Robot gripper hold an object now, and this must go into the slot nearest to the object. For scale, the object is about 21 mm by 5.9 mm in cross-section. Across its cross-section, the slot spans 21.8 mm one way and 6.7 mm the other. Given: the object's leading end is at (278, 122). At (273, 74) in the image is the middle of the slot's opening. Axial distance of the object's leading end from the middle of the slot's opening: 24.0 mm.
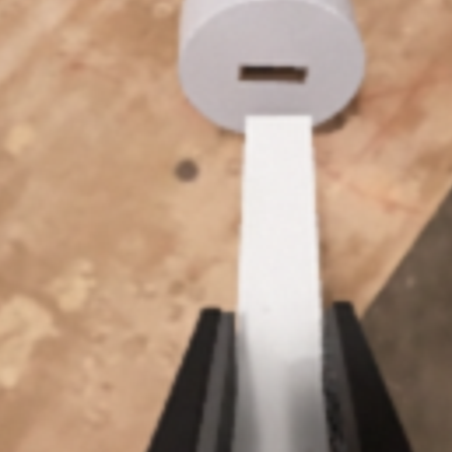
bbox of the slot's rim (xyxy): [241, 65, 304, 82]
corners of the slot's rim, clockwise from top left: (243, 65), (304, 68), (302, 82), (241, 79)
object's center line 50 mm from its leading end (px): (279, 254)
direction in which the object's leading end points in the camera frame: [-0.02, -0.75, 0.66]
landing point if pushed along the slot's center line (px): (273, 72)

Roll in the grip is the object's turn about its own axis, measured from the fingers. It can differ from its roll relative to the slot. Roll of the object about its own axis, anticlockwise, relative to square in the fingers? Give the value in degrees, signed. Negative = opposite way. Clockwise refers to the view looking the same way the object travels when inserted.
0

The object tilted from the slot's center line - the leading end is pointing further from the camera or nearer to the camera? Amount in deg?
0°

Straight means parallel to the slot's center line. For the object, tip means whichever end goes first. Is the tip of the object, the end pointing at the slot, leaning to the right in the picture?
Yes

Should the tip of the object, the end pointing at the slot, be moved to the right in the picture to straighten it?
No

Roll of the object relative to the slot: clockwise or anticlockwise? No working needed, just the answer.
anticlockwise

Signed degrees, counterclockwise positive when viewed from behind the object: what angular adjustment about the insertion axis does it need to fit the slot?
-8

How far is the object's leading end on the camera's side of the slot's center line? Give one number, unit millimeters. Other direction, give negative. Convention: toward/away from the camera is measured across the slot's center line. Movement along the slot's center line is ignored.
0.6

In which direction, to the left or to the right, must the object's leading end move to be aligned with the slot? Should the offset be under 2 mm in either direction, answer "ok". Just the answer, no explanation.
ok

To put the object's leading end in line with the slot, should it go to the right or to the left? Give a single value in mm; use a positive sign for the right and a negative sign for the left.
-0.2
